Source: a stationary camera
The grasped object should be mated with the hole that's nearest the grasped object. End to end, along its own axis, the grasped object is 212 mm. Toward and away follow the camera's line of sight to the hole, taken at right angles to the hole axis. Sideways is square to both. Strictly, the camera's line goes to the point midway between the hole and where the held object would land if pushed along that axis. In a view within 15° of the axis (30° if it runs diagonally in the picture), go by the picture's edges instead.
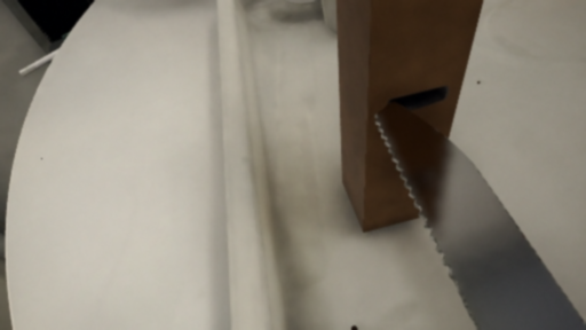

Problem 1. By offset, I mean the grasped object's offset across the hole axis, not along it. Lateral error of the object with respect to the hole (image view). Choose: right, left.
Left

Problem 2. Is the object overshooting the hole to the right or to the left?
left

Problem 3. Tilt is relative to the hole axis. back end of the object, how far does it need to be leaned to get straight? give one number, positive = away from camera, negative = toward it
+3°

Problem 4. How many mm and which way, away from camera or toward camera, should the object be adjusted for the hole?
10 mm away from the camera.

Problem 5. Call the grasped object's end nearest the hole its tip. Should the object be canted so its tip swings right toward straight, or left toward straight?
Left
